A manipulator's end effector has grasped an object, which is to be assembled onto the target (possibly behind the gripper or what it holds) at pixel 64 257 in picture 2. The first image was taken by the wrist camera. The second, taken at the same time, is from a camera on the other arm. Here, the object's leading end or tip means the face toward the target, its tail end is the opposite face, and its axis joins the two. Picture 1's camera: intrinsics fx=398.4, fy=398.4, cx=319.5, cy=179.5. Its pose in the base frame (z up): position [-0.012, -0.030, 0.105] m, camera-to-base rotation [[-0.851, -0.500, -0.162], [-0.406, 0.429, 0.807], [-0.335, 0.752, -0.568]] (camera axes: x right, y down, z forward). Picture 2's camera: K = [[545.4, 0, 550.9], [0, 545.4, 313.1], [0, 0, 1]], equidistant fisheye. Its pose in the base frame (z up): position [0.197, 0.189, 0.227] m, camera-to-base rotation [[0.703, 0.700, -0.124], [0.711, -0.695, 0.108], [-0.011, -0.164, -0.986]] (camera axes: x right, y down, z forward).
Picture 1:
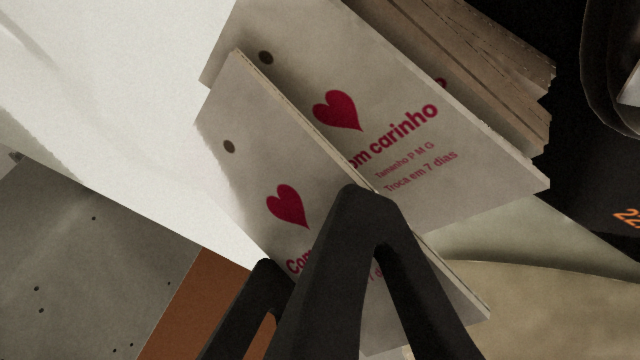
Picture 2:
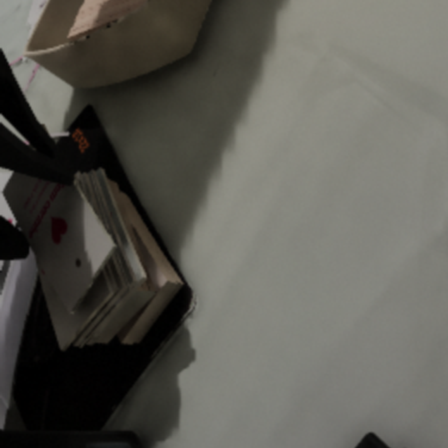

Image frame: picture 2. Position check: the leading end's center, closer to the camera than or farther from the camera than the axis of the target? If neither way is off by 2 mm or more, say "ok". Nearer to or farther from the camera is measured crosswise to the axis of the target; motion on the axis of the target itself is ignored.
Closer
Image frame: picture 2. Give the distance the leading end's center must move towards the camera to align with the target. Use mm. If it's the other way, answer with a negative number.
-8
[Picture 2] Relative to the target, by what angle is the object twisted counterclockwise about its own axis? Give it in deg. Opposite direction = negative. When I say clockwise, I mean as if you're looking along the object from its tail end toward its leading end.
3
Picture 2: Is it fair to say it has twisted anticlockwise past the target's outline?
Yes
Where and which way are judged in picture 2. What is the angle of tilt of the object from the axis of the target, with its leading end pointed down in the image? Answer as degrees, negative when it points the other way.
-17
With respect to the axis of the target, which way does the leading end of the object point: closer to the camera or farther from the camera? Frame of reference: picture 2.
Farther
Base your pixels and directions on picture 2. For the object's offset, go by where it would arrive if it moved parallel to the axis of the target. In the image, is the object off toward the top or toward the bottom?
Top
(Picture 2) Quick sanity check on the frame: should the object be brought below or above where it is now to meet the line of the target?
Below
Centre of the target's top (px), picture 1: [362, 130]
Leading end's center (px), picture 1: [314, 221]
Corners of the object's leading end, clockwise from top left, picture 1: [237, 46], [492, 310], [370, 349], [180, 155]
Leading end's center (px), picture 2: [54, 217]
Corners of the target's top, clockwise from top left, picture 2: [74, 172], [110, 293], [60, 351], [28, 228]
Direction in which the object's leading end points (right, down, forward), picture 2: [-0.07, -0.17, 0.98]
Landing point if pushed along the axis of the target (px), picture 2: [81, 229]
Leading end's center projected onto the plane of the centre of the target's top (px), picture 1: [337, 166]
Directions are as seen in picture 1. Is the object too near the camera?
No
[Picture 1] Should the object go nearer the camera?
Yes
